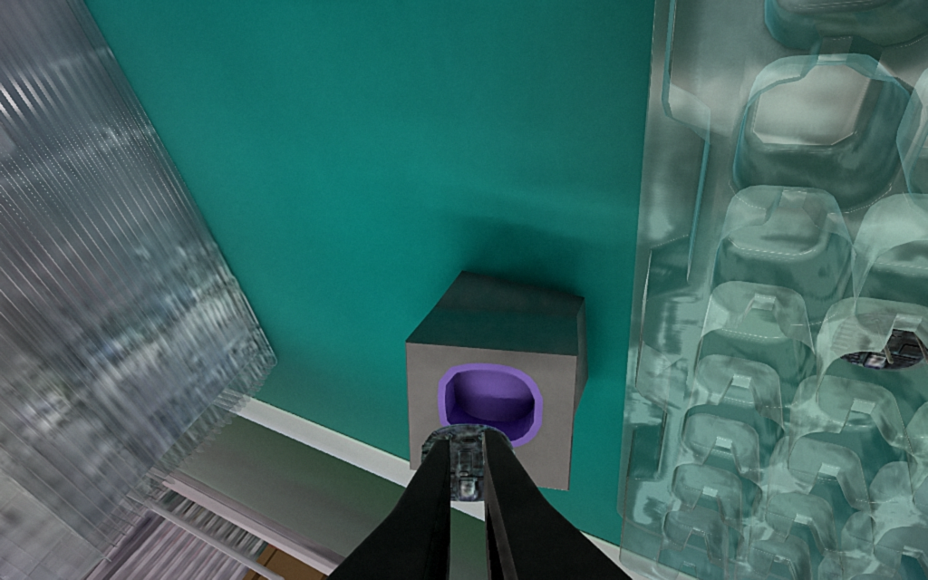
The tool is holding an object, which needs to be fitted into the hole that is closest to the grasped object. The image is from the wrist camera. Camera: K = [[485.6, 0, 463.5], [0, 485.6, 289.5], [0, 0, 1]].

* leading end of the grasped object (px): (467, 462)
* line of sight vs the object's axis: 27°
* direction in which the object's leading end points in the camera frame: [0.00, -0.13, 0.99]
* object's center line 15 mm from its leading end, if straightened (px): (454, 502)
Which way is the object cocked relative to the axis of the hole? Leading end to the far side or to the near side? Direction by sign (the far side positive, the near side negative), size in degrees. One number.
12
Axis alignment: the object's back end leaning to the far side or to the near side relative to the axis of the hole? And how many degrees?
near side, 12°
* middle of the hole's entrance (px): (488, 406)
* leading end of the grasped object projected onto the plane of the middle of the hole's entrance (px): (485, 406)
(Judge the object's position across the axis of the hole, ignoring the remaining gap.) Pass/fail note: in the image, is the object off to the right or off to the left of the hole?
Off to the left
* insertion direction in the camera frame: [0.20, -0.27, 0.94]
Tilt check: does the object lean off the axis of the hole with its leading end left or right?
left
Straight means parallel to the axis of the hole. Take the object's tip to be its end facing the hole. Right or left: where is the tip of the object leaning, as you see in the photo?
left
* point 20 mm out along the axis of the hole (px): (476, 442)
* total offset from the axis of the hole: 1 mm
